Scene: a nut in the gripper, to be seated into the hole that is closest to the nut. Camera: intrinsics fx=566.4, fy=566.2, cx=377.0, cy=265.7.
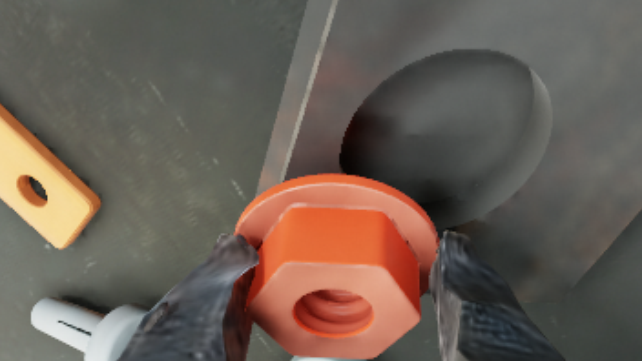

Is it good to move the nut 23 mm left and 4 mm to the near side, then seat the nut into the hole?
Not yet. That move goes the wrong way. Tilt the nut's rear end 12° right and 3° to the far side, pivoting on its leading end. Move the nut 23 mm right and 4 mm to the near side. Then push it straight in.
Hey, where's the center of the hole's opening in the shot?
(447, 152)
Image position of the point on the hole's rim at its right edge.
(552, 115)
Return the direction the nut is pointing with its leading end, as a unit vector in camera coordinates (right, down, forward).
[0.00, -0.75, 0.66]
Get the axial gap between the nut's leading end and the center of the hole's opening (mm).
10
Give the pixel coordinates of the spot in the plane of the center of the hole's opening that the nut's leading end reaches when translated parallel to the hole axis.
(329, 212)
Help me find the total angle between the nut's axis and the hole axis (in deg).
12
